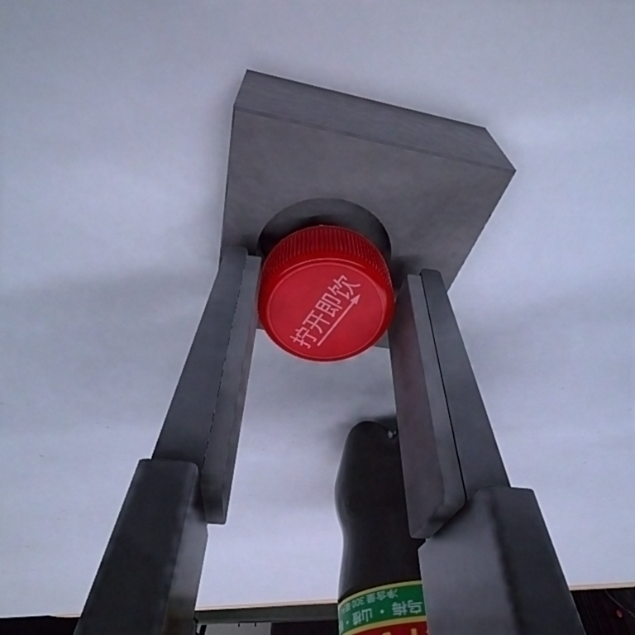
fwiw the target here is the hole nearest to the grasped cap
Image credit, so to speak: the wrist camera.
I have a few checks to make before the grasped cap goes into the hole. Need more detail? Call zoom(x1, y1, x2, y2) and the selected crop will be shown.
zoom(140, 130, 430, 420)
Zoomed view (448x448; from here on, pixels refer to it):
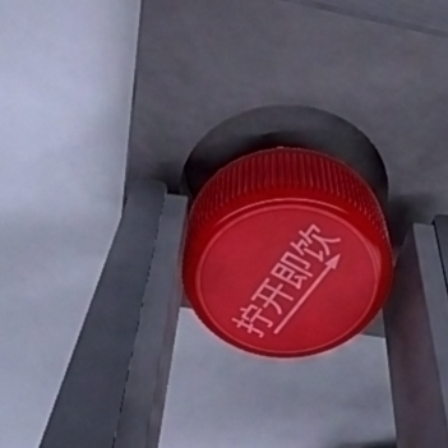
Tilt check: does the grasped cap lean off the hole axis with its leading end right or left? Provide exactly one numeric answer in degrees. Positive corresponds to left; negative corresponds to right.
1
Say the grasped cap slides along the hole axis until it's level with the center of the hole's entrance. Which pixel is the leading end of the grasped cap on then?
(284, 221)
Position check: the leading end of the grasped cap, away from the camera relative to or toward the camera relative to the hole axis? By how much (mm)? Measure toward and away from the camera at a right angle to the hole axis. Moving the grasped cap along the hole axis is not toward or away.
Away, 4.4 mm
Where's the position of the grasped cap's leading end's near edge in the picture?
(282, 146)
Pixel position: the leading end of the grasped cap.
(285, 237)
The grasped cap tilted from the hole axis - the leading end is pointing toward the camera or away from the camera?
Away
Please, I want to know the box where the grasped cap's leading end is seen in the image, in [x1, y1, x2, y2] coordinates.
[187, 146, 383, 314]
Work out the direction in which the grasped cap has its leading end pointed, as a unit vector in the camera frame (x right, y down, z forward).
[-0.01, -0.58, 0.81]
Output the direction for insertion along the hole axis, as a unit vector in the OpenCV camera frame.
[-0.01, -0.69, 0.72]
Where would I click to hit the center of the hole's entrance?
(284, 198)
